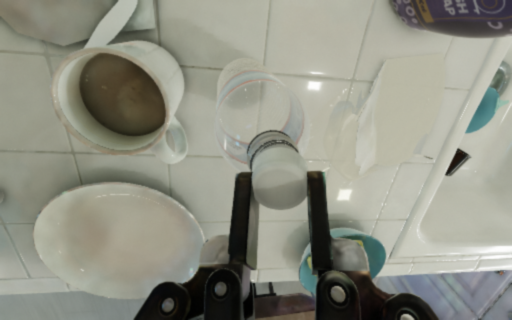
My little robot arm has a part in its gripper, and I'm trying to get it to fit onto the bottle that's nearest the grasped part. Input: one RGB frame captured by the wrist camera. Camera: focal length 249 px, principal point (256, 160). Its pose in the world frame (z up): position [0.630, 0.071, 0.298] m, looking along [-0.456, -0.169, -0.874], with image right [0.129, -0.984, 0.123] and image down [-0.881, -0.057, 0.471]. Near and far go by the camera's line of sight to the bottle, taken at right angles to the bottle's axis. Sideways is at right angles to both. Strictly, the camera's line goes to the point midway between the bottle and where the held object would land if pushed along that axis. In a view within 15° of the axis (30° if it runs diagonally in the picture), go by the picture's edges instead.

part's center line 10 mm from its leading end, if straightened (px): (284, 183)
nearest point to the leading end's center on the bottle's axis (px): (279, 174)
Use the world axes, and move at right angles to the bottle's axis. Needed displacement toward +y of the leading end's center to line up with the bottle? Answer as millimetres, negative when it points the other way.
0
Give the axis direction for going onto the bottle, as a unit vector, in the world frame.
[0.00, 0.00, -1.00]
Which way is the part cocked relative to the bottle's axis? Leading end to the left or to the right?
right
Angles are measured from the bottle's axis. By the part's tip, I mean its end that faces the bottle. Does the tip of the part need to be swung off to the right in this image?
No.
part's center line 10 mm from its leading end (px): (279, 184)
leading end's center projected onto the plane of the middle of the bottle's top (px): (277, 165)
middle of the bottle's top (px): (277, 168)
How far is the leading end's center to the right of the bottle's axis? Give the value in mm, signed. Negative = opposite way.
1
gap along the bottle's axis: 5 mm
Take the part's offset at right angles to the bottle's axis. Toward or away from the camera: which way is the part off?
Toward the camera
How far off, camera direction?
1 mm too close to the camera.
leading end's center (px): (279, 171)
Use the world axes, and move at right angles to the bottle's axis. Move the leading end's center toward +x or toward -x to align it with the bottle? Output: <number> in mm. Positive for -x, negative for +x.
2
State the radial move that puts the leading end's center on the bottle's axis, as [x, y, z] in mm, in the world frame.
[-1.5, -0.1, 0.0]
